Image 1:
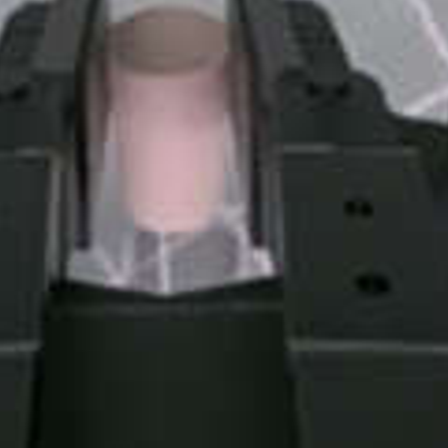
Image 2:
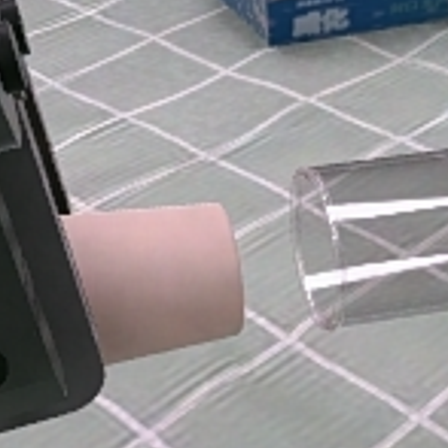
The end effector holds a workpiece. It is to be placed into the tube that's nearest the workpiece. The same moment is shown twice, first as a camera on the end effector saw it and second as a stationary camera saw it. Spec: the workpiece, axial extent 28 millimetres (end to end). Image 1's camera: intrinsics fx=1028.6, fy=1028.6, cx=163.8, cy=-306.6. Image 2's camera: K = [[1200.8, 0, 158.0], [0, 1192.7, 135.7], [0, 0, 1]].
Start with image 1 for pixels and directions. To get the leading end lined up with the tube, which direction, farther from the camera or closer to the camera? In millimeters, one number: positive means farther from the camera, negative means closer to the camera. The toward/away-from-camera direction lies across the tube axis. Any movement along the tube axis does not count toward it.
0.2
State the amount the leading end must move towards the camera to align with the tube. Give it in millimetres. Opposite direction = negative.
-0.2
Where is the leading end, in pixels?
[171, 197]
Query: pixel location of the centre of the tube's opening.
[184, 250]
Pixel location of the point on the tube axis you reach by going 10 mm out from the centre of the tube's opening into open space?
[183, 197]
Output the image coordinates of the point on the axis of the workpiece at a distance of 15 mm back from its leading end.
[170, 113]
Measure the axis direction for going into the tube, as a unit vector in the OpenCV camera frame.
[0.02, 0.96, 0.26]
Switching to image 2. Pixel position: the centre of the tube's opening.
[311, 249]
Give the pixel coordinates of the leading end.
[230, 268]
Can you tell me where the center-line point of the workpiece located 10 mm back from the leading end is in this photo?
[144, 281]
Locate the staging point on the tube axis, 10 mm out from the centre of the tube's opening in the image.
[228, 260]
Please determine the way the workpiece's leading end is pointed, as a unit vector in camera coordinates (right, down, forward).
[0.98, -0.14, 0.12]
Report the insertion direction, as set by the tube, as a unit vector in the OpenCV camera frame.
[0.98, -0.12, 0.13]
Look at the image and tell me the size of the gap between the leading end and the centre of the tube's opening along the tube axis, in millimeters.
10.2
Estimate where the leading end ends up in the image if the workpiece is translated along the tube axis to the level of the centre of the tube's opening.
[315, 256]
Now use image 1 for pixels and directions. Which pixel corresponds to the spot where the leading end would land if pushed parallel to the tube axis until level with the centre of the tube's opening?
[173, 252]
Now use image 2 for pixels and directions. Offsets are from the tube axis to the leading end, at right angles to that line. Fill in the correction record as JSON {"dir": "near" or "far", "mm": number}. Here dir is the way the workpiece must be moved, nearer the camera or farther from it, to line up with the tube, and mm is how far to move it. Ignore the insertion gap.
{"dir": "far", "mm": 1.6}
